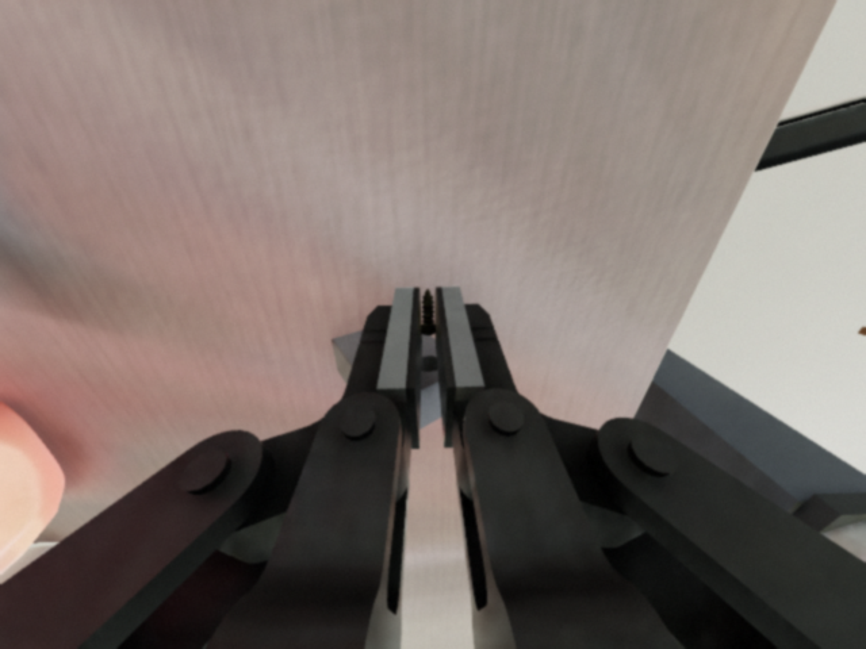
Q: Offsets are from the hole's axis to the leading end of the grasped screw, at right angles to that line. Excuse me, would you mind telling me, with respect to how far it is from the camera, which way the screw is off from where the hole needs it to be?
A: Too near the camera
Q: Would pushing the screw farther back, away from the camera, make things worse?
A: No
